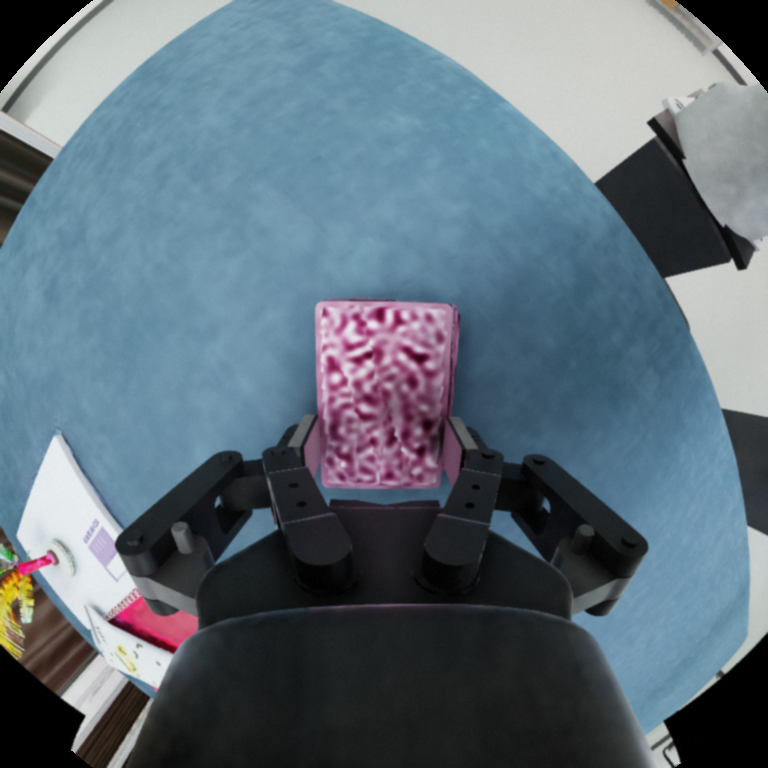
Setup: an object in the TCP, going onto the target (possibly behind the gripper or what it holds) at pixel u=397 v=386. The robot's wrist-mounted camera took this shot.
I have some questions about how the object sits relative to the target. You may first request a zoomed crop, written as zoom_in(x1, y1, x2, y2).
zoom_in(270, 210, 610, 550)
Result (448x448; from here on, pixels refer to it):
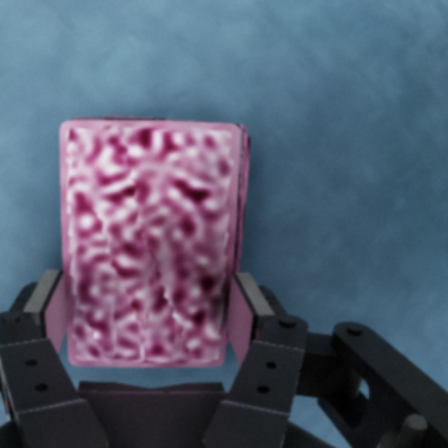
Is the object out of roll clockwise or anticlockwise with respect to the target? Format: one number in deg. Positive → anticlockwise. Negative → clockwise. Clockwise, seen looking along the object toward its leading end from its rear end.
+1
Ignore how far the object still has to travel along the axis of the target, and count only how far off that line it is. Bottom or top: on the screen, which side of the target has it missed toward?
bottom
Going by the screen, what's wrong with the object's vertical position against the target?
It's low
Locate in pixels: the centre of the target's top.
[167, 233]
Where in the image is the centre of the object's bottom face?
[151, 248]
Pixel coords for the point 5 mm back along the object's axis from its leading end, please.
[151, 252]
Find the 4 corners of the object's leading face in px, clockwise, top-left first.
[69, 116], [243, 124], [221, 359], [70, 354]
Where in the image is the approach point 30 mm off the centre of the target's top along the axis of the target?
[172, 241]
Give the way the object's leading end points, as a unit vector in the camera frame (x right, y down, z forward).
[-0.02, -0.24, 0.97]
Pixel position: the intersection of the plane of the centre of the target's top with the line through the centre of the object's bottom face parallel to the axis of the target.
[150, 242]
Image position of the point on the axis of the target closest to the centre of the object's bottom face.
[170, 237]
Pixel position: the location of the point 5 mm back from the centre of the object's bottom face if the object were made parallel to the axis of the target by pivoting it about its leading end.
[151, 249]
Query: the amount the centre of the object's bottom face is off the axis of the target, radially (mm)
7.8 mm
